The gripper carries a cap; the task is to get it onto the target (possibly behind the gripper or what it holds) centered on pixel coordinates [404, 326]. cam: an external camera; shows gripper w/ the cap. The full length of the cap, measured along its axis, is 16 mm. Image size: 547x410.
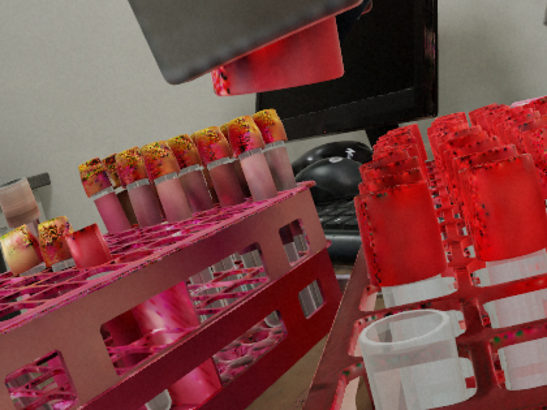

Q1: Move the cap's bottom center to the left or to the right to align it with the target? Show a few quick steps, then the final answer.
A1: Bottom at (279, 85), target at (404, 326)
Gap along the axis ≈ 30.9 mm
Pushed straight on, it lands at (346, 345)
Its miss has a component of 60.3 px to the left
Scale that way ≈ 8.47 px/mm
Offset = 60.3 / 8.47 = 7.1 mm
So: Right
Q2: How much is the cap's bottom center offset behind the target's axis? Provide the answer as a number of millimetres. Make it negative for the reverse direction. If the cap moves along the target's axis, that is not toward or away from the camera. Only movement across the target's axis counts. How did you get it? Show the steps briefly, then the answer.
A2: Bottom at (279, 85), target at (404, 326)
Gap along the axis ≈ 30.9 mm
Pushed straight on, it lands at (346, 345)
Its miss has a component of 5.4 px toward the viewer
Scale that way ≈ 2.86 px/mm
Offset = 5.4 / 2.86 = 1.9 mm
So: -1.9
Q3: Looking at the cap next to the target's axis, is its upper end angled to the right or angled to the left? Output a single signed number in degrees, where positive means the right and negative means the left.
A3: 6
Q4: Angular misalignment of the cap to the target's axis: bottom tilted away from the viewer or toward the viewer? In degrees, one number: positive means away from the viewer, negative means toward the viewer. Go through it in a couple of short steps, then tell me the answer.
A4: If it were straight, the cap would be seen about 93° from end-on
It's seen about 87° from end-on
Its upper end leans 93 - 87 = 6° toward the viewer, so its bottom points away from the viewer
So: 6
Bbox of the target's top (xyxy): [357, 308, 450, 346]
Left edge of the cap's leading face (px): (215, 96)
